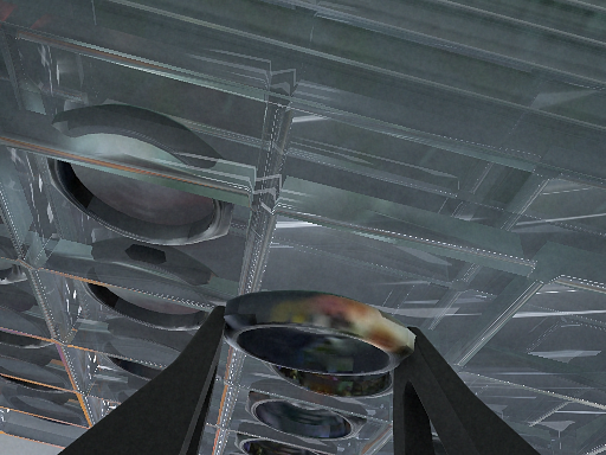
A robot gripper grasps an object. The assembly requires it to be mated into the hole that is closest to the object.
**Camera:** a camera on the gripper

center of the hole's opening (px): (371, 297)
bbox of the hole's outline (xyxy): [250, 210, 529, 363]
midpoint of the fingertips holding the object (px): (314, 332)
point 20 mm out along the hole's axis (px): (362, 363)
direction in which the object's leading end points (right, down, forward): [0.14, -0.89, 0.44]
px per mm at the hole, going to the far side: 1.8
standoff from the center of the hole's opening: 6.9 mm
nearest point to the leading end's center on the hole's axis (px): (368, 319)
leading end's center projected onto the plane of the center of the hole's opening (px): (322, 292)
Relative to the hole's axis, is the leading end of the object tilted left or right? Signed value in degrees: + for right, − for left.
-3
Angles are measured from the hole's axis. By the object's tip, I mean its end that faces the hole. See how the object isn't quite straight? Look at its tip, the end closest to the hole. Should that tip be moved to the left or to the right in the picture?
Right
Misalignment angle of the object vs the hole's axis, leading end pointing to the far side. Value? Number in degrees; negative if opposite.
-10
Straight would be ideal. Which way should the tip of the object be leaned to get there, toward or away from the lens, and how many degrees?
Away from the lens, 10°
